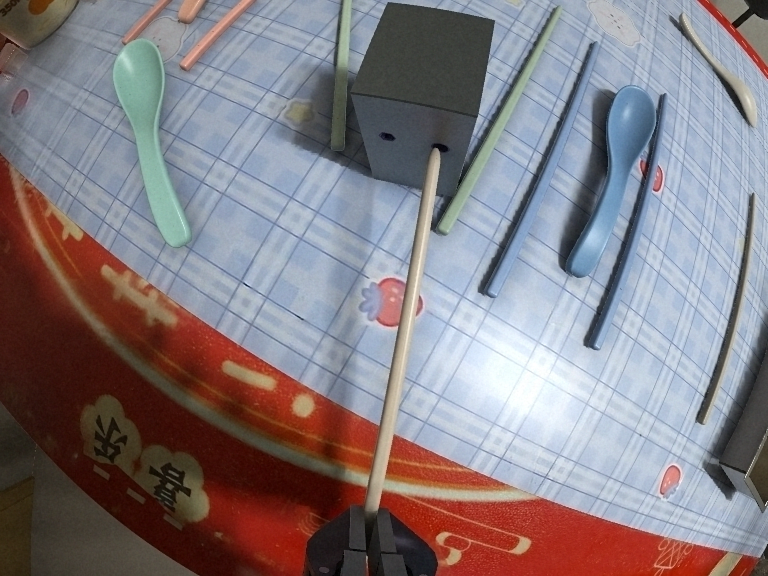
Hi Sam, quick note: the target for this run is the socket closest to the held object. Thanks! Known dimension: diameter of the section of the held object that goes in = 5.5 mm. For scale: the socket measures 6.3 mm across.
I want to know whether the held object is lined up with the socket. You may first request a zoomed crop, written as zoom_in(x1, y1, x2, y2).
zoom_in(380, 130, 480, 230)
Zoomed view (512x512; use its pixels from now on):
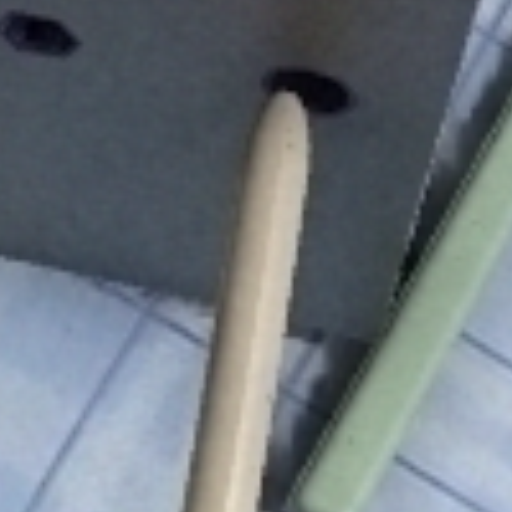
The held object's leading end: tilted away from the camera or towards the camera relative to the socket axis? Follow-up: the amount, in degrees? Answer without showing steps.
7 deg towards
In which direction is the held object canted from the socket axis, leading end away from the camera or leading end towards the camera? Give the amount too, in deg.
7 deg towards
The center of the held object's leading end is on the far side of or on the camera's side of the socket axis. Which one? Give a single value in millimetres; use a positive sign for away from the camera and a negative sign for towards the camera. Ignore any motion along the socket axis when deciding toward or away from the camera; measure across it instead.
0.3
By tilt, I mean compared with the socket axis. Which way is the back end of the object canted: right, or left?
It's canted right.
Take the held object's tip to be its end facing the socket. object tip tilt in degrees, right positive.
-5
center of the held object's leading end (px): (286, 91)
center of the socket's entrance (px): (308, 91)
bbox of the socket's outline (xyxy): [268, 70, 349, 112]
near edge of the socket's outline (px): (313, 72)
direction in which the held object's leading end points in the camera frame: [0.17, -0.98, -0.04]
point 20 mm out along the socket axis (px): (252, 320)
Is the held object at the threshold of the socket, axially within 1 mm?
yes
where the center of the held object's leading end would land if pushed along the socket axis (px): (286, 88)
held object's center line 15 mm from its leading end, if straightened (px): (244, 259)
